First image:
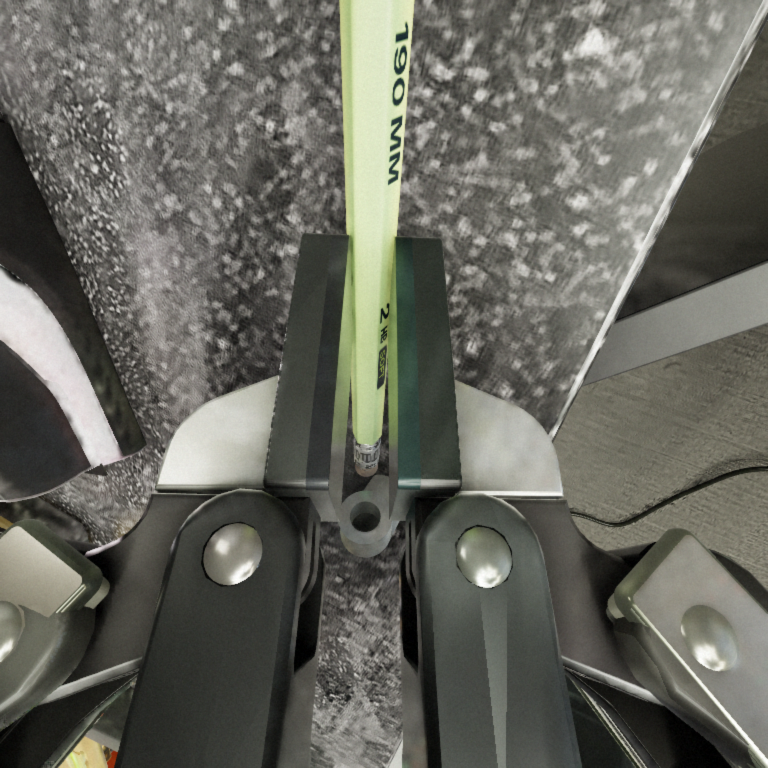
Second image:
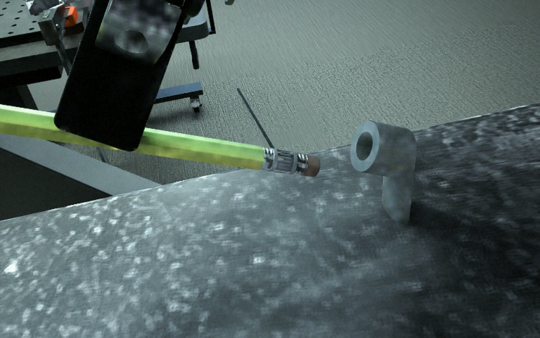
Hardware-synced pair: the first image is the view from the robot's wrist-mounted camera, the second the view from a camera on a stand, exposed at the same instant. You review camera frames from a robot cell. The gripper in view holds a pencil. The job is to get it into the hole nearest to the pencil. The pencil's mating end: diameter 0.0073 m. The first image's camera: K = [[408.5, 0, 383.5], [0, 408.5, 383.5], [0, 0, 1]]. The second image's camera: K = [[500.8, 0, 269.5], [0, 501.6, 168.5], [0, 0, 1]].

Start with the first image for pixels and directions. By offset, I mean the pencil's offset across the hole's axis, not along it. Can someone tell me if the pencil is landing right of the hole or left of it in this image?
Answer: It's landing right of it.
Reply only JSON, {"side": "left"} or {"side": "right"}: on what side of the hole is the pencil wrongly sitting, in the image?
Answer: {"side": "right"}
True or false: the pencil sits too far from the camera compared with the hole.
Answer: True
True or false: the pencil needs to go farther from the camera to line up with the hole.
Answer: False
